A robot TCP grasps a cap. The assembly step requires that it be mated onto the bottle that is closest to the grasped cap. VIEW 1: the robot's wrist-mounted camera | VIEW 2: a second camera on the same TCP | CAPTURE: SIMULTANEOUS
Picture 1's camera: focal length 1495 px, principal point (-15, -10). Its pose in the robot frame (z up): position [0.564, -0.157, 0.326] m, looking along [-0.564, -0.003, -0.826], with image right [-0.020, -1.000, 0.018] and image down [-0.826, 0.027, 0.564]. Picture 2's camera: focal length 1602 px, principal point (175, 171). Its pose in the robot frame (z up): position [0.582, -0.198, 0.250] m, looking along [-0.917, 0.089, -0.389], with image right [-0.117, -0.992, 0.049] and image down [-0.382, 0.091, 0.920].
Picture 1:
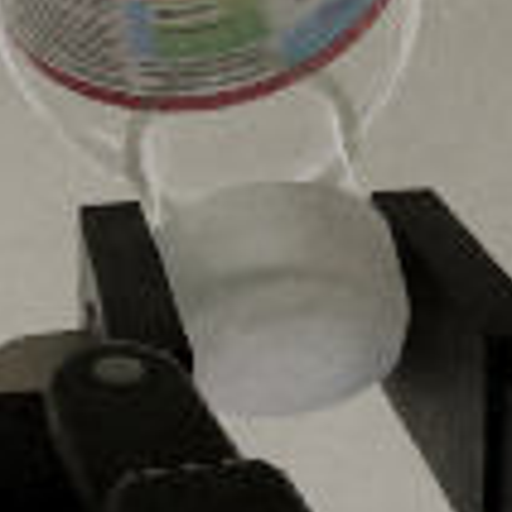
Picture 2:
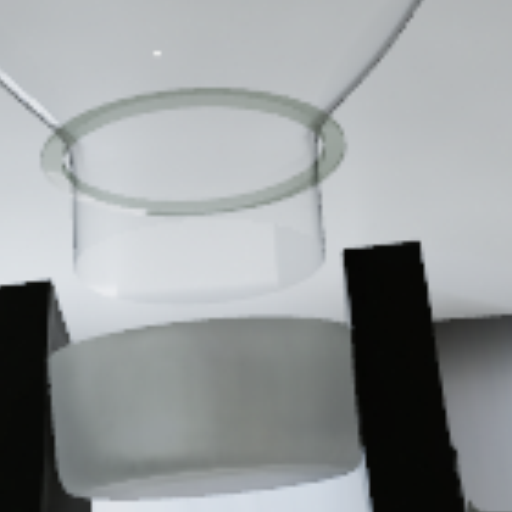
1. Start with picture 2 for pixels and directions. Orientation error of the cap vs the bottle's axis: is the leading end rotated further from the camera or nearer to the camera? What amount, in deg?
6.4° nearer
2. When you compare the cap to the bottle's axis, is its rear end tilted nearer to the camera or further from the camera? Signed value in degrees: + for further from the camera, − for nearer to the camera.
+6.4
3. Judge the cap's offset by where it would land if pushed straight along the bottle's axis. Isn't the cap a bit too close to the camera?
No
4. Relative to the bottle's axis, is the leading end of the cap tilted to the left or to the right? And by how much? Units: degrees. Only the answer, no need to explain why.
2.0° left
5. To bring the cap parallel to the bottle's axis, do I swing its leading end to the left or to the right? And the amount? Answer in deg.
2.0° right
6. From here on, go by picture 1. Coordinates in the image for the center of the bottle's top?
(255, 205)
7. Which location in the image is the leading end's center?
(261, 264)
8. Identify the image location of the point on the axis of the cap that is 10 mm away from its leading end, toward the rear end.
(279, 339)
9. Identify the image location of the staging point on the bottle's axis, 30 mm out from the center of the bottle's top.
(307, 417)
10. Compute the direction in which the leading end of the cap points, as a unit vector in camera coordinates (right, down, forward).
[-0.04, -0.65, 0.76]
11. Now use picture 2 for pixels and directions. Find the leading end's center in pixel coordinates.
(203, 349)
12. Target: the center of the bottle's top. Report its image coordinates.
(199, 265)
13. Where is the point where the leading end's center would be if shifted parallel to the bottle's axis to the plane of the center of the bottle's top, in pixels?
(198, 273)
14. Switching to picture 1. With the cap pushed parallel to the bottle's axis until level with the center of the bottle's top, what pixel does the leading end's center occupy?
(250, 219)
